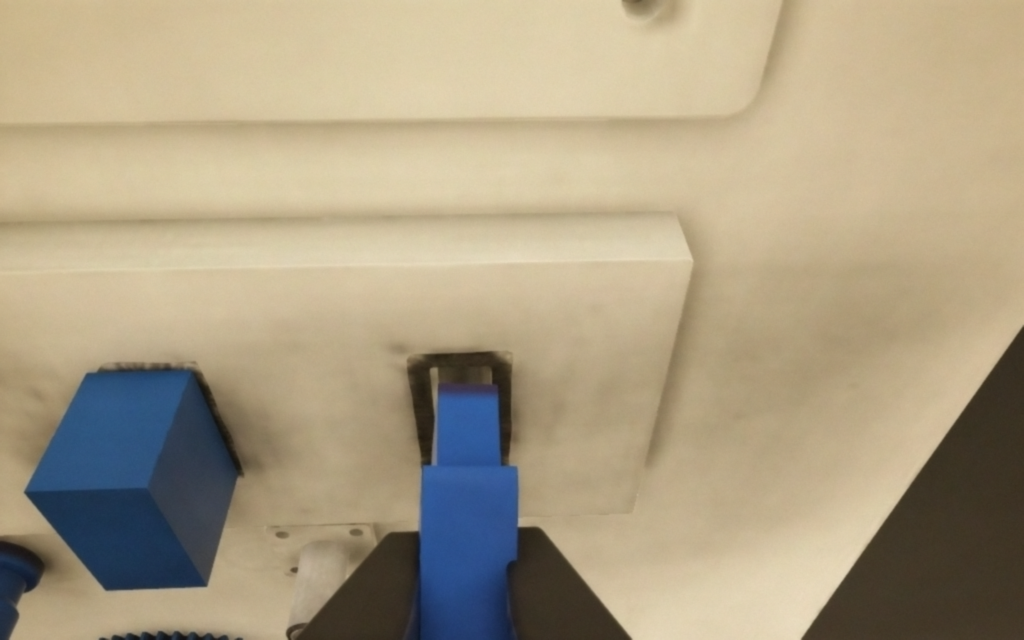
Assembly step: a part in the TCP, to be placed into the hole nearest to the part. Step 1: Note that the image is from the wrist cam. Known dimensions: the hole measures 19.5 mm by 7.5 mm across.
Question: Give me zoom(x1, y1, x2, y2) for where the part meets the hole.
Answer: zoom(230, 50, 820, 640)
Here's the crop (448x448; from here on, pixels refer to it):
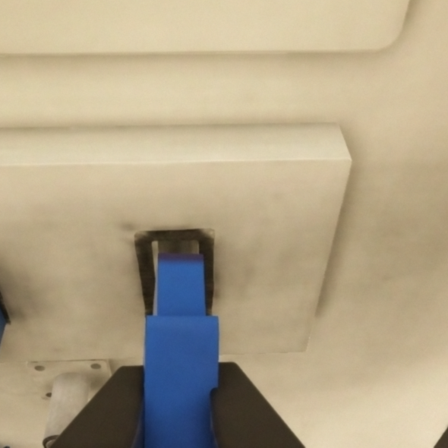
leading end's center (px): x=176, y=282
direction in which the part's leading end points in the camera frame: [-0.05, -0.83, 0.56]
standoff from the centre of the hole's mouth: 4.2 mm
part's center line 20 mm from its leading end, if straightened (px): x=175, y=405
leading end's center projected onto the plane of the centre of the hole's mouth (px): x=176, y=261
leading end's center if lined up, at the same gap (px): x=176, y=300
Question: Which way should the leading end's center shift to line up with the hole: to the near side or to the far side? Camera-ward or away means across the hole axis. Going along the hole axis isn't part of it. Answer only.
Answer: far side
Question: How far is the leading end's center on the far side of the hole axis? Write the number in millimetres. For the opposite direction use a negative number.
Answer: -4.7
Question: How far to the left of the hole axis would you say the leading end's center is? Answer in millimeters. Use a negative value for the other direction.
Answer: 0.2
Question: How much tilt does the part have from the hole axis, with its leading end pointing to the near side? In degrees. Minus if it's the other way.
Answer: 12.4
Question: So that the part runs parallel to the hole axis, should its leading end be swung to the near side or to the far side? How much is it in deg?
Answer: far side, 12.4°
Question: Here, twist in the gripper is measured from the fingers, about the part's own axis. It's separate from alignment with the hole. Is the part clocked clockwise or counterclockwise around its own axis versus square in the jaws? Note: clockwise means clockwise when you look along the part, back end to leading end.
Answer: clockwise
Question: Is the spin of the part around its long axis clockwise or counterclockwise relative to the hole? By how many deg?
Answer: clockwise, 6.2°
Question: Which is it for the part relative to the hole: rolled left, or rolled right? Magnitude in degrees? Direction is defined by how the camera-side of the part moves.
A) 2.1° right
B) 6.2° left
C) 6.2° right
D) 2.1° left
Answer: C
